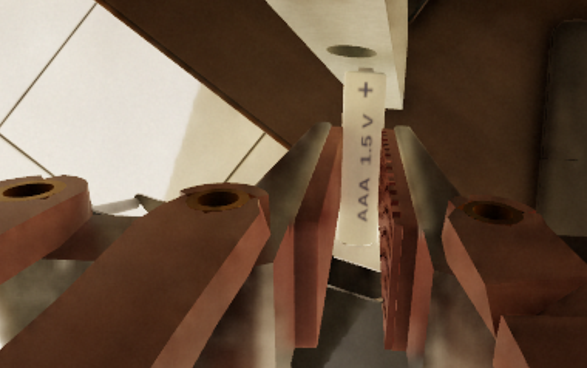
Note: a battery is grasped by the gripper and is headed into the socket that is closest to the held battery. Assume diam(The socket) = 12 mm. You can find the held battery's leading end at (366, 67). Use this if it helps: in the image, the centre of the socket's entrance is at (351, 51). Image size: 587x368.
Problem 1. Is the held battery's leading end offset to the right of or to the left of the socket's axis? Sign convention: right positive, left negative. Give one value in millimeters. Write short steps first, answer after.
Leading end at (366, 67), socket at (351, 51)
Gap along the axis ≈ 3.0 mm
Pushed straight in, it lands at (366, 55)
Its miss has a component of 15.3 px right
Scale that way ≈ 4.17 px/mm
Offset = 15.3 / 4.17 = 3.7 mm
So: 3.7
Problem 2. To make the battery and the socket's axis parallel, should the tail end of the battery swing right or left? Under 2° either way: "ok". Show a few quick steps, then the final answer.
Leading end at (366, 67)
30 mm back along its center line: (359, 188)
If it were straight, that would be at (357, 190)
The difference has a component of 2.2 px right
At about 3.96 px/mm, that's 2.2 / 3.96 = 0.6 mm
Its tail end leans asin(0.6 / 30) = 1° that way, so its leading end points left
So: ok
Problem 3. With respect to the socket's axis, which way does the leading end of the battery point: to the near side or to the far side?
near side
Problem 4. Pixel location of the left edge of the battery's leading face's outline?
(345, 66)
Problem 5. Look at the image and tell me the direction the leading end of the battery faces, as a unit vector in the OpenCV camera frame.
[0.06, -0.98, -0.20]
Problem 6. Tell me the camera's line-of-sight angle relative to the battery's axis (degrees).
87
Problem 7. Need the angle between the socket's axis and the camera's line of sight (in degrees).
77
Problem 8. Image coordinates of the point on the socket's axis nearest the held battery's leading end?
(350, 64)
